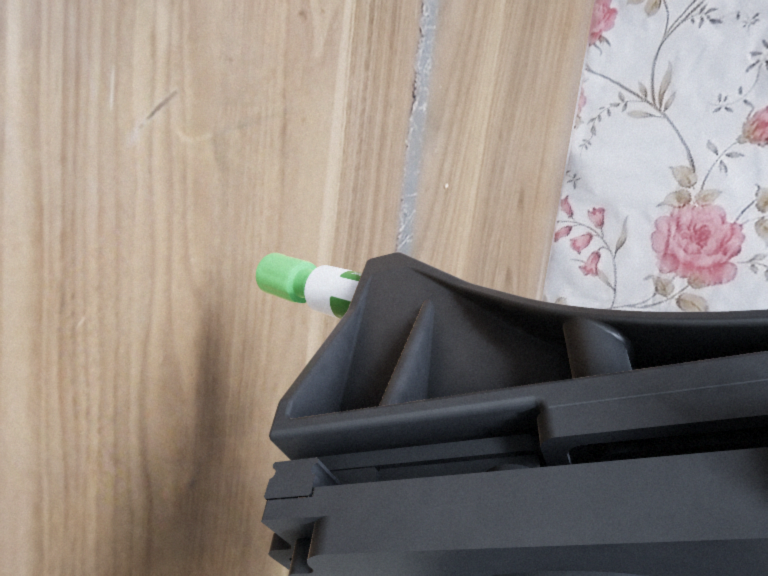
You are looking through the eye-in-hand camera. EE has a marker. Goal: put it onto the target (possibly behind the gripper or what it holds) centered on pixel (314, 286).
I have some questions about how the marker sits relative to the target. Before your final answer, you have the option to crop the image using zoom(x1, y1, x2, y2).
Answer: zoom(260, 240, 370, 350)
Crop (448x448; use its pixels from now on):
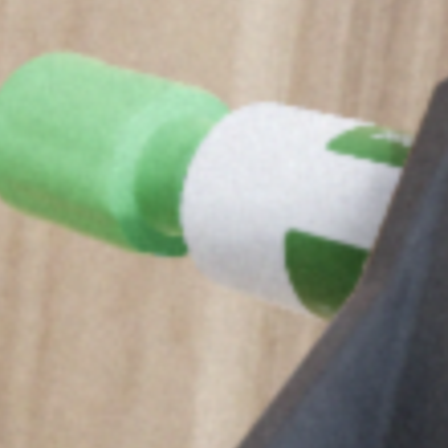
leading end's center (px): [253, 197]
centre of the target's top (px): [223, 187]
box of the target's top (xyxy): [176, 131, 267, 244]
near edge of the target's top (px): [180, 174]
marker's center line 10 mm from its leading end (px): [328, 217]
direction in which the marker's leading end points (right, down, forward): [-0.73, -0.17, 0.66]
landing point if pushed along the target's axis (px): [197, 179]
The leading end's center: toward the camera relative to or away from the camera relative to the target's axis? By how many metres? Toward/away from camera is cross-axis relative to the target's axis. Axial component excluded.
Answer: toward, 0.0032 m
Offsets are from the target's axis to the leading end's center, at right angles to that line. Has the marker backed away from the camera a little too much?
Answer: No
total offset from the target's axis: 0.0032 m
